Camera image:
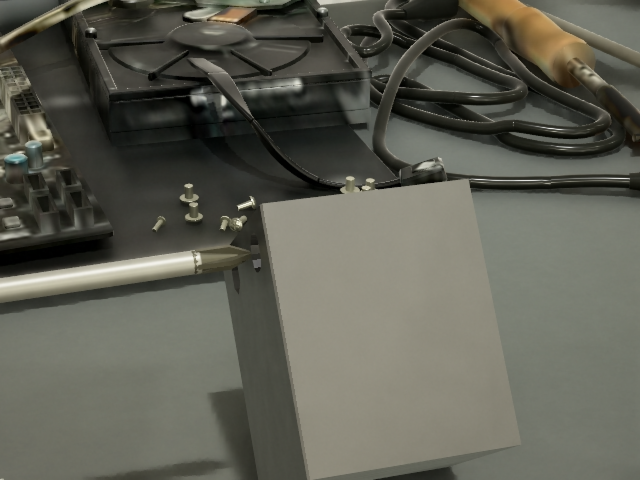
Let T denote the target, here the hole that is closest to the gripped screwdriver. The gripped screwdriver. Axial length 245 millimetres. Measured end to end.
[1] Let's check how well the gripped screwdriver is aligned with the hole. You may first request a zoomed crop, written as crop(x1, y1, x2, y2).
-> crop(140, 170, 280, 310)
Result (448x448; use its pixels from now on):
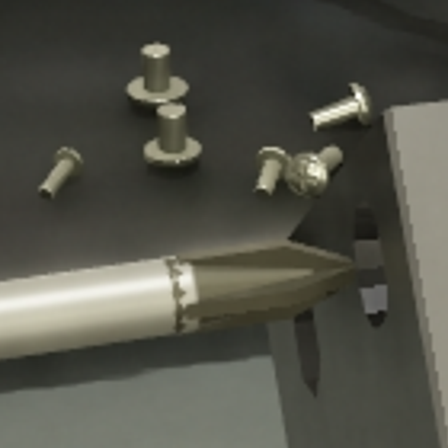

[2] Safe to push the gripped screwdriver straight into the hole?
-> Yes. It's lined up and straight, so guide it straight in.

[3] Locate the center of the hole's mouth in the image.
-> (370, 265)

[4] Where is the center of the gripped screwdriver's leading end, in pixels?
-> (353, 269)

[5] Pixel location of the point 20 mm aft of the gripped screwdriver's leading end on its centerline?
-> (84, 308)

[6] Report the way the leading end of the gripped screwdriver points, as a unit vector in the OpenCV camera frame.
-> [0.96, -0.14, 0.24]

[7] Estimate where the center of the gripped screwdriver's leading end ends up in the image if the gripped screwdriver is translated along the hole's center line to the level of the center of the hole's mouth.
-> (371, 267)

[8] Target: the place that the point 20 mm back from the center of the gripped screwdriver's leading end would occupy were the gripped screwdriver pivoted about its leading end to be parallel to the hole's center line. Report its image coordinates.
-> (84, 304)
